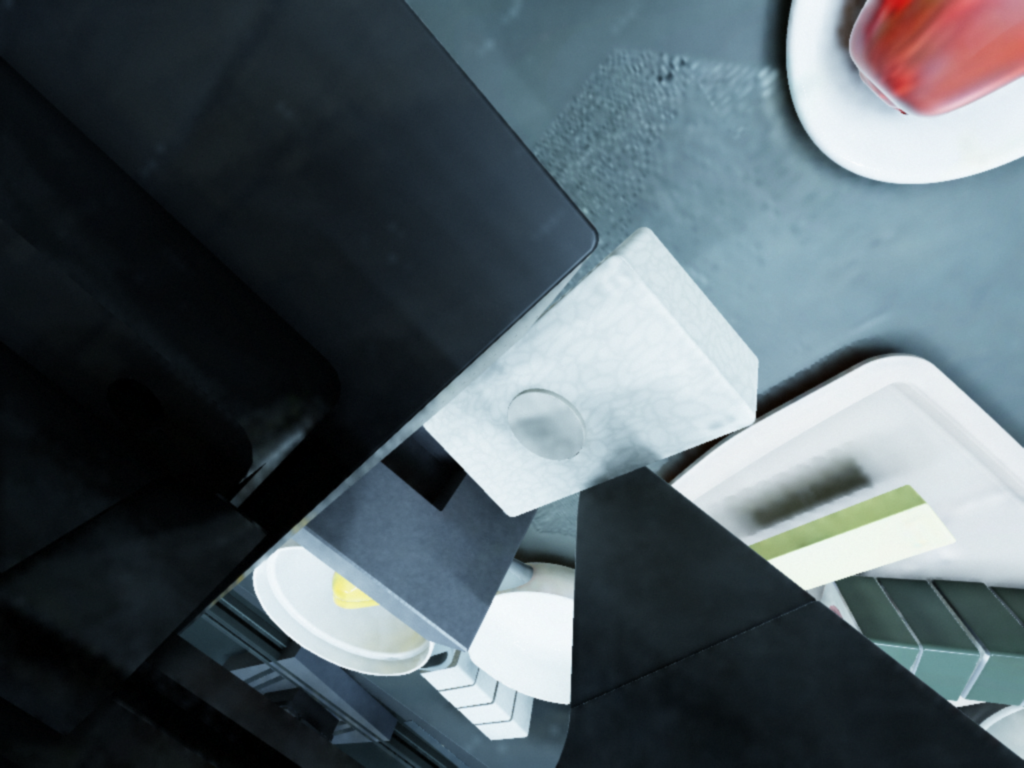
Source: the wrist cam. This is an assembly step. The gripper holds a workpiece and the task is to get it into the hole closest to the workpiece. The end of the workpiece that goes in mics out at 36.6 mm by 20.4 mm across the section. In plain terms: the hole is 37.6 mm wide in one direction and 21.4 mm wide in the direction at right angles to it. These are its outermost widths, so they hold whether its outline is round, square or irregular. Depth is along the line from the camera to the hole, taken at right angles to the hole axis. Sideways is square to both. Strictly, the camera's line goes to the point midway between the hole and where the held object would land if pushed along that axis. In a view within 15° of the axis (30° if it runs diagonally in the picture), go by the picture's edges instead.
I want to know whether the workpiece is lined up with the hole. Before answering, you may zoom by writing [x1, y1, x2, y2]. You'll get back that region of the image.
[390, 180, 880, 670]
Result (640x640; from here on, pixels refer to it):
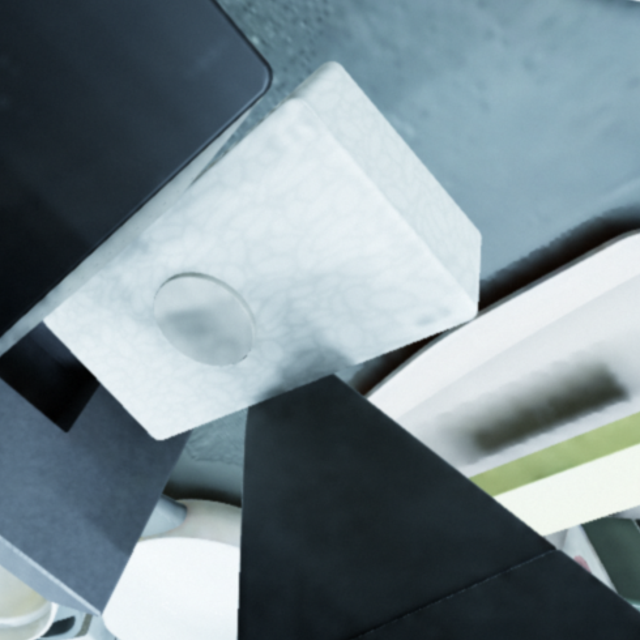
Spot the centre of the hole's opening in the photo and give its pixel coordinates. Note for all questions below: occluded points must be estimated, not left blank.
(37, 357)
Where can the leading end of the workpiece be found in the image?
(123, 351)
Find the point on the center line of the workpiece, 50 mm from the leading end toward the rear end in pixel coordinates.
(289, 246)
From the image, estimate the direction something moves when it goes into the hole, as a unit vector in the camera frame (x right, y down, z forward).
[-0.54, 0.36, 0.76]
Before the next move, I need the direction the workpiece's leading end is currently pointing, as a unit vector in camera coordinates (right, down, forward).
[-0.58, 0.45, 0.68]
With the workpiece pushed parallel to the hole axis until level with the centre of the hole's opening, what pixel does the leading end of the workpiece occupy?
(63, 381)
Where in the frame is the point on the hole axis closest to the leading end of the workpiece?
(92, 322)
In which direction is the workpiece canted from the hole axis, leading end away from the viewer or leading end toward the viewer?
toward
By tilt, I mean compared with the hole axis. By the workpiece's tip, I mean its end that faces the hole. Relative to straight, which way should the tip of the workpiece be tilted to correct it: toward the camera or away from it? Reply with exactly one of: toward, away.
away
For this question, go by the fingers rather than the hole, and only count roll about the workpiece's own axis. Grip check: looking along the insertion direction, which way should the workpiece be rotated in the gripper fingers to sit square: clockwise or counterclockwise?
Counterclockwise
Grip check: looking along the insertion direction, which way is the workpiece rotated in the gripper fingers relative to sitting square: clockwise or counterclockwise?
Clockwise
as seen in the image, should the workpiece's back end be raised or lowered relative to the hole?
it should be lowered.
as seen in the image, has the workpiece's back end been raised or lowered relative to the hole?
it's been raised.
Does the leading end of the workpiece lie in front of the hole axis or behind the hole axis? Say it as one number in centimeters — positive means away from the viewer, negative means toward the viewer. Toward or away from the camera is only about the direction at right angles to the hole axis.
0.3
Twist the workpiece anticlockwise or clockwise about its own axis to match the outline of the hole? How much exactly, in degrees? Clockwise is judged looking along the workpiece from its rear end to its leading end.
anticlockwise, 7°
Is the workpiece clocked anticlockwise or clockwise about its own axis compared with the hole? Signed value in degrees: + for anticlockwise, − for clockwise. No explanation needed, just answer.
-7
